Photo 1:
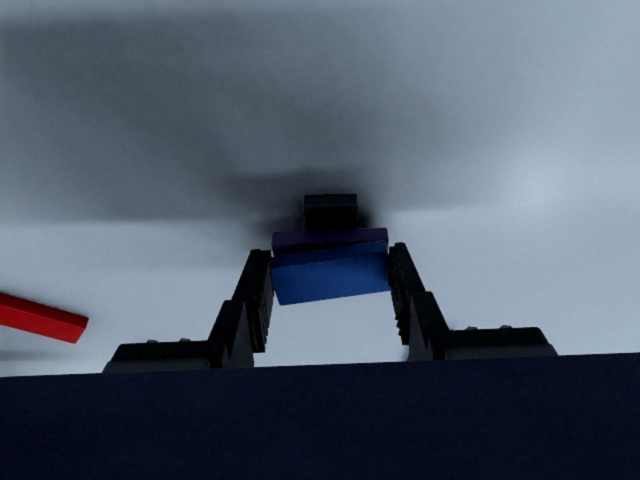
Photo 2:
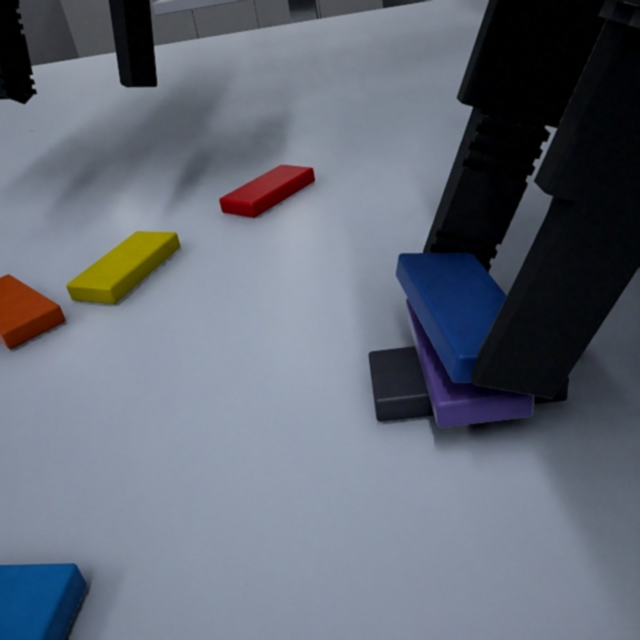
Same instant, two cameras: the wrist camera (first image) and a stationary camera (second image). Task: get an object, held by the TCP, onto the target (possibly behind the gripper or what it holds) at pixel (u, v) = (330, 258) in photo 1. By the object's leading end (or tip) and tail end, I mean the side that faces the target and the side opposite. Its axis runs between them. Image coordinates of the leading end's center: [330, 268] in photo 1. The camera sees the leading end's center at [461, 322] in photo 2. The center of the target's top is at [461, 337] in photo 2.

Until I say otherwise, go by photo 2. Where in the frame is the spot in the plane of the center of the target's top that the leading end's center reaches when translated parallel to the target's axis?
[461, 337]

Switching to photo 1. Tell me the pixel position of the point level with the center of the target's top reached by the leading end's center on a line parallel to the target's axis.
[330, 259]

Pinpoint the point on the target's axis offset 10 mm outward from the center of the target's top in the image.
[331, 280]

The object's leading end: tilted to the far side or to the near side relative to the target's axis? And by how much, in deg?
13° to the far side

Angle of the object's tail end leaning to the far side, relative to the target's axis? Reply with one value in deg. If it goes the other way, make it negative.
-13

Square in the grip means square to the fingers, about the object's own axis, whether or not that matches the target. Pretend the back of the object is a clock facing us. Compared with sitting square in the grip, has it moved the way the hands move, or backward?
It has moved backward, 7°.

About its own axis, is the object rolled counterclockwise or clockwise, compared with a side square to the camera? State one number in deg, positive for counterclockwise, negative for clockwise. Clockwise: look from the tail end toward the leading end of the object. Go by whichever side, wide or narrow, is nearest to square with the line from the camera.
9

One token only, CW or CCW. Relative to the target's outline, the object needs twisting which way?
CW

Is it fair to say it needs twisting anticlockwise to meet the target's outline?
No

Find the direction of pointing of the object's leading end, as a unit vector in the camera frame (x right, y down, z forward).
[0.00, -0.61, 0.79]

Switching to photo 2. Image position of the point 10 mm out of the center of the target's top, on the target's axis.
[460, 300]

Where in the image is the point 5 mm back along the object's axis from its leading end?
[465, 303]

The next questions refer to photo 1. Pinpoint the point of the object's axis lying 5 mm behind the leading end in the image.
[330, 277]

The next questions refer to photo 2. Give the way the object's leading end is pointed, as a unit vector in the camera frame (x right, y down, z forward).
[-0.08, 0.84, 0.54]

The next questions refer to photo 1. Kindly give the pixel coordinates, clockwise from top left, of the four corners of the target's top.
[270, 244], [389, 240], [386, 272], [276, 276]

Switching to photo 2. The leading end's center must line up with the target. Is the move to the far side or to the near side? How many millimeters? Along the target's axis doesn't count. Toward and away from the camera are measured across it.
0.0 mm
